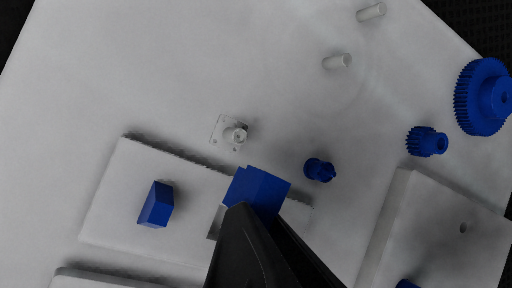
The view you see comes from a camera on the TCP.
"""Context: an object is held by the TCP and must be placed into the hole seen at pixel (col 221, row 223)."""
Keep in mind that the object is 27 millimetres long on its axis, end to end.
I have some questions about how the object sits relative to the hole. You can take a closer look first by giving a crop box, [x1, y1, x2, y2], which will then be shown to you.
[120, 40, 340, 260]
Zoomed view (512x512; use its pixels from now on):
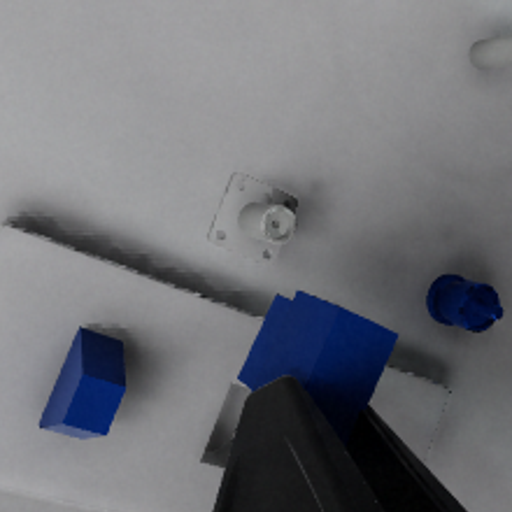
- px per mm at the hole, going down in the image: 4.3
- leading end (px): (275, 343)
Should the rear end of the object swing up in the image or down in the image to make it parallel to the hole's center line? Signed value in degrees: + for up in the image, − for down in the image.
0
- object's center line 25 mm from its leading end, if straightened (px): (337, 379)
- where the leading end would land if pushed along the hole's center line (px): (221, 313)
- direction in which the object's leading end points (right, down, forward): [-0.43, -0.11, 0.90]
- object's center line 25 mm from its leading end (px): (337, 380)
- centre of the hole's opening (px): (236, 427)
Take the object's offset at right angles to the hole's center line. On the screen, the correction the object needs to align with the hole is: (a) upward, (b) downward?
(b) downward
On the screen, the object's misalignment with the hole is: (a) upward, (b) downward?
(a) upward
